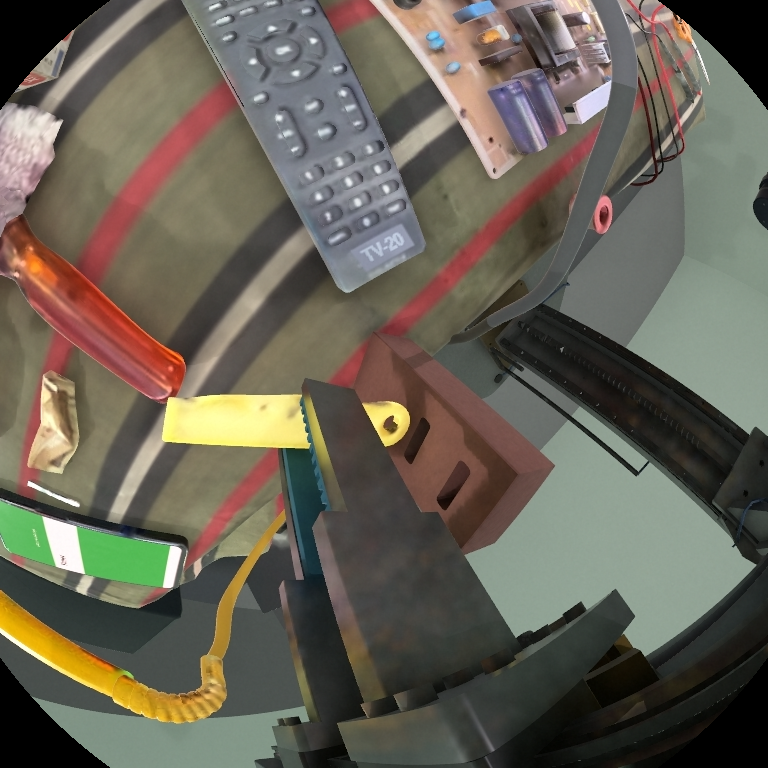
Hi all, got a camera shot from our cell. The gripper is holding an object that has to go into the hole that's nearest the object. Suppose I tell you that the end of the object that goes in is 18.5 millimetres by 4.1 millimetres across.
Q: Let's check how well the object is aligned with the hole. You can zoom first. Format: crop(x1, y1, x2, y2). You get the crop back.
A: crop(230, 290, 470, 530)
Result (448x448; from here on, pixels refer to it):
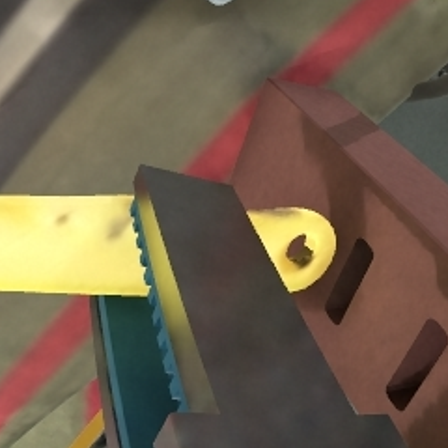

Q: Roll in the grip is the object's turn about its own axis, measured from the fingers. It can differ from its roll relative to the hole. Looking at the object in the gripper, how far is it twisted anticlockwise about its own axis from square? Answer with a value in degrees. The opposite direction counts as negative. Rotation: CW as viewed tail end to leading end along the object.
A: 13

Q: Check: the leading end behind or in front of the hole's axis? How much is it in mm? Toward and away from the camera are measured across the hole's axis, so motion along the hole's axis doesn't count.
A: 0 mm

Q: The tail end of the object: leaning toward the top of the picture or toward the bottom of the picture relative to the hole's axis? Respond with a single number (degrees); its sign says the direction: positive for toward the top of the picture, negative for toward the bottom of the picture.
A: -1

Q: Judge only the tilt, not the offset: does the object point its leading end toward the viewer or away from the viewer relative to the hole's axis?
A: away

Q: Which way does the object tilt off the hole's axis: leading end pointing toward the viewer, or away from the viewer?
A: away

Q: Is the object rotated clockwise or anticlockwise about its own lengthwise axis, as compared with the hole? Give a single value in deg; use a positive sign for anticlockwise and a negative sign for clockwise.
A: 9
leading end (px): [329, 252]
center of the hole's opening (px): [348, 282]
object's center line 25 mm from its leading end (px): [232, 251]
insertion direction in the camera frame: [0.84, 0.09, 0.54]
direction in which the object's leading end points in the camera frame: [0.78, 0.08, 0.62]
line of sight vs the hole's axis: 51 degrees
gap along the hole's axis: 5 mm
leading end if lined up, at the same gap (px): [330, 283]
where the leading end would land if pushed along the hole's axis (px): [347, 252]
